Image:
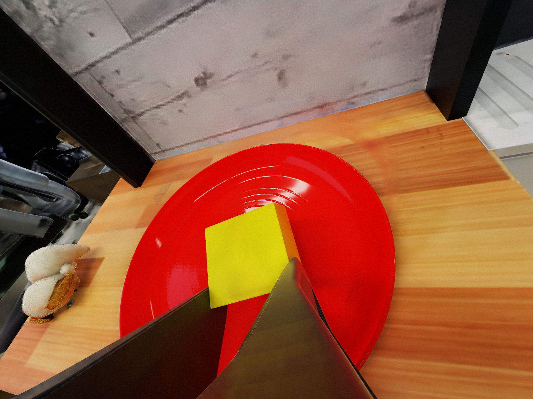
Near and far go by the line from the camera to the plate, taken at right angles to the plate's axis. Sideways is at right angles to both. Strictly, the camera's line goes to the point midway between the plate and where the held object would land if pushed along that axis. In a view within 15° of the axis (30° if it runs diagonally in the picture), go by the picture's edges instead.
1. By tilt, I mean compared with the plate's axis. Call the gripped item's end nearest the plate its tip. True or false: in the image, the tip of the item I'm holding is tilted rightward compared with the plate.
True
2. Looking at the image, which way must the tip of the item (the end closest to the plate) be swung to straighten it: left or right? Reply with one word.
left
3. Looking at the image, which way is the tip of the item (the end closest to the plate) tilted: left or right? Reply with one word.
right
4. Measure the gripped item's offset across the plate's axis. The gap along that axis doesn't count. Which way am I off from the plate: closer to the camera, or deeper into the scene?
Closer to the camera.
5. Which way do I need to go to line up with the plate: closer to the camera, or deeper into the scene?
Deeper into the scene.
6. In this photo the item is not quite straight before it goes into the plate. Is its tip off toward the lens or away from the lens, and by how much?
Away from the lens, 7.0°
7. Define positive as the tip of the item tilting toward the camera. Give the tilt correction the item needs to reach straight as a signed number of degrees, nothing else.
7.0
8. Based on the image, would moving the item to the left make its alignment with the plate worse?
No
